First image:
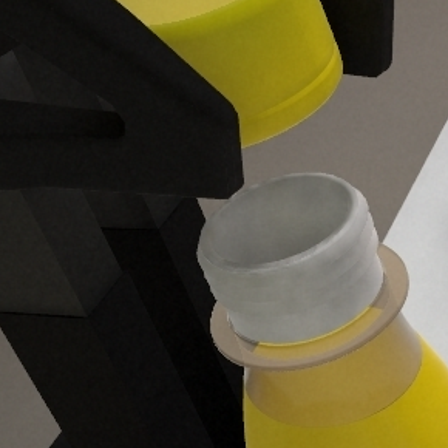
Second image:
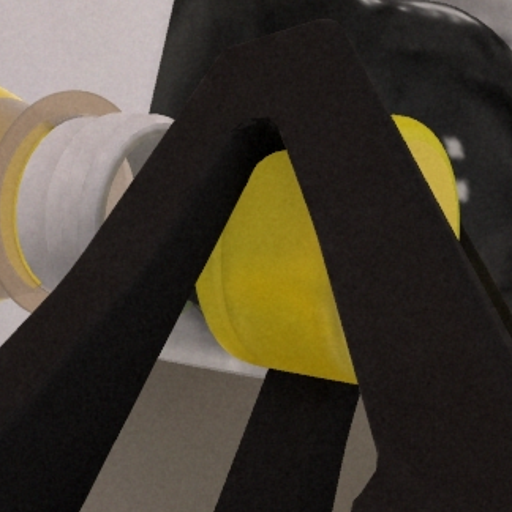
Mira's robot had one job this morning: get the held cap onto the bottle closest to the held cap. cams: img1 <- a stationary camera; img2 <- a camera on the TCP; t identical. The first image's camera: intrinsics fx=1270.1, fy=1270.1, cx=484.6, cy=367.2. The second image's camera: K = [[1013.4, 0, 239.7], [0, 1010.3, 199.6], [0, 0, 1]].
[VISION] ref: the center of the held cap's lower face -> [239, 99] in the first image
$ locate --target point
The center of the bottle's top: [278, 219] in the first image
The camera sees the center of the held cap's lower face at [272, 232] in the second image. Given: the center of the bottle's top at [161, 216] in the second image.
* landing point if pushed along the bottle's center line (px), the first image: [281, 209]
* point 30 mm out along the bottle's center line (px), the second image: [362, 242]
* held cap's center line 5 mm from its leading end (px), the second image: [307, 238]
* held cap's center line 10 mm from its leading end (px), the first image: [214, 35]
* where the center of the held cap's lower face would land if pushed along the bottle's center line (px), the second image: [148, 217]
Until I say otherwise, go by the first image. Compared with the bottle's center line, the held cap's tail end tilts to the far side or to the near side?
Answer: far side
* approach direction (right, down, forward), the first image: [0.20, 0.73, 0.65]
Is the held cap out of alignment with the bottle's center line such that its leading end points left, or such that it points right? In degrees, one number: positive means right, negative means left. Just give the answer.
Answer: 0.5
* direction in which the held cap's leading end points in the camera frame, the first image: [0.22, 0.75, 0.63]
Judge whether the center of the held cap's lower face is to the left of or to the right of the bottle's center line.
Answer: right
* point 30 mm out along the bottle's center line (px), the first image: [210, 40]
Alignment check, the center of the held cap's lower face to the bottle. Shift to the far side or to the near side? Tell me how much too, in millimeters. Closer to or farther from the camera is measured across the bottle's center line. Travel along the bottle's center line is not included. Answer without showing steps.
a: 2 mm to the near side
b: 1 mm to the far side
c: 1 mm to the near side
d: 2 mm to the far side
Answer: a
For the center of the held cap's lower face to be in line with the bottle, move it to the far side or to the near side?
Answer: near side
